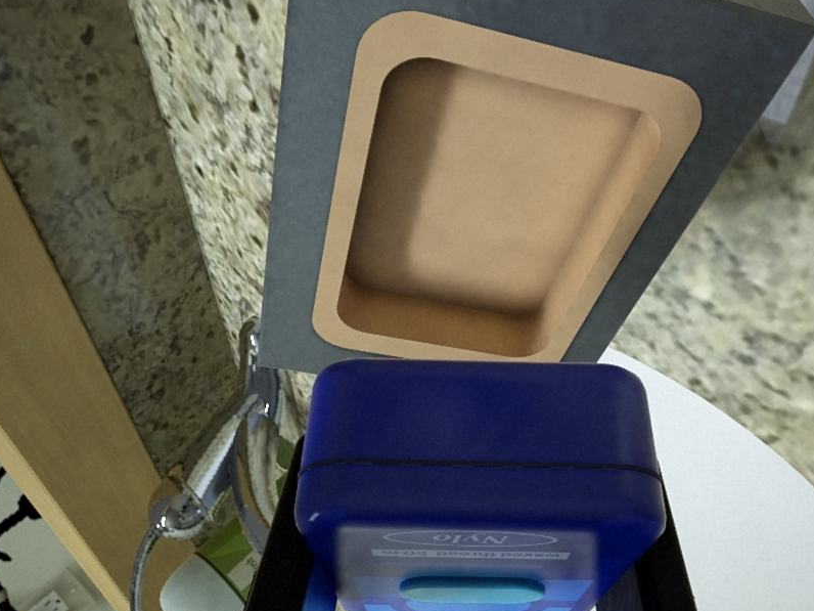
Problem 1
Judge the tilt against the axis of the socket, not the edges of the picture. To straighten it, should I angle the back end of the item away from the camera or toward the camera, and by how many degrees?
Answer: Toward the camera, 9 degrees

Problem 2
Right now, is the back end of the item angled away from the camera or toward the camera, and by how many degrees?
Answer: Away from the camera, 9 degrees

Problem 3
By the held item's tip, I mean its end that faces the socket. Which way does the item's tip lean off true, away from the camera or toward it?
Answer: Toward

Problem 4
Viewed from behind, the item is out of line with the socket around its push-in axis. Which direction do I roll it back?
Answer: Clockwise

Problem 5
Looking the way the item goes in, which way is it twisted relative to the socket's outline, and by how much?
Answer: Counterclockwise, 13°

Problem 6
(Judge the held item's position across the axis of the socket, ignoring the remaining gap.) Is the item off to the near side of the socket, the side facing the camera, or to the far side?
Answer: far

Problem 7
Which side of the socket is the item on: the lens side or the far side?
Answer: the far side

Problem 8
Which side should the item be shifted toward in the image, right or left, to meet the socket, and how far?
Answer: Right, 2 mm

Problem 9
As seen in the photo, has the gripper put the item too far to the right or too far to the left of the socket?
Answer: It has put it too far to the left.

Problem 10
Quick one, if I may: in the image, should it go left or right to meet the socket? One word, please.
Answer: right
